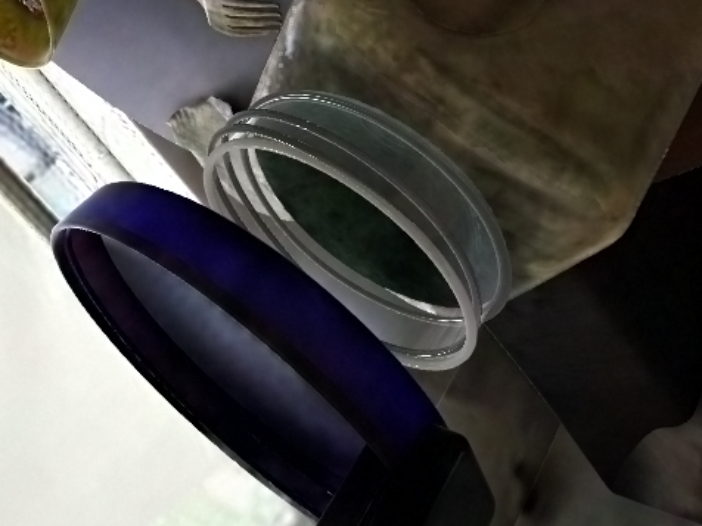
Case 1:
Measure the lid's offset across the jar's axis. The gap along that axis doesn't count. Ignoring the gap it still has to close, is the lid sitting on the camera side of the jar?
Yes
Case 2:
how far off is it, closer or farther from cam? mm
closer, 18.7 mm
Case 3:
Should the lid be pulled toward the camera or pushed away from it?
pushed
